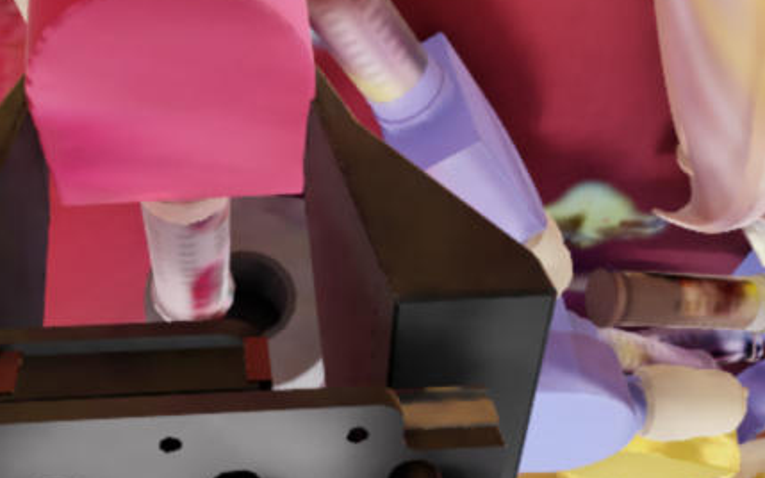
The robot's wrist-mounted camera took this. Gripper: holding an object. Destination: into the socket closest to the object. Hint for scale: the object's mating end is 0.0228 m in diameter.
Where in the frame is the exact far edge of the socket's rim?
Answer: (244, 258)

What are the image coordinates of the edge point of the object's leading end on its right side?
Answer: (234, 291)

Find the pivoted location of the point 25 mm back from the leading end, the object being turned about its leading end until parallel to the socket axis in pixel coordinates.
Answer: (190, 251)

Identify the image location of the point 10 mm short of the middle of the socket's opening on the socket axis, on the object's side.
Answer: (245, 281)

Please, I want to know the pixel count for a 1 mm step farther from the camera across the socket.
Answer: 3.2

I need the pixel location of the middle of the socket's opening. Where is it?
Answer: (245, 296)

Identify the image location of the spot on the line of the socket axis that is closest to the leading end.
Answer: (245, 294)

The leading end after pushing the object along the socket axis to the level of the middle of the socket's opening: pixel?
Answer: (193, 294)

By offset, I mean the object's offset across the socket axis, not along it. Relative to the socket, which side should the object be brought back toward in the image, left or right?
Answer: Right

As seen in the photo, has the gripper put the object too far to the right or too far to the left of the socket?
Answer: It has put it too far to the left.

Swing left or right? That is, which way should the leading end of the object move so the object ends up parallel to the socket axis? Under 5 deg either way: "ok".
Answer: ok

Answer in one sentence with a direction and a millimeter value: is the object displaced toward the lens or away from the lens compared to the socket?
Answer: It is displaced 0.9 mm away from the lens.

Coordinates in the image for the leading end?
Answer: (193, 292)

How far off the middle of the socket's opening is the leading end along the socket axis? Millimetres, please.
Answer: 1.2 mm
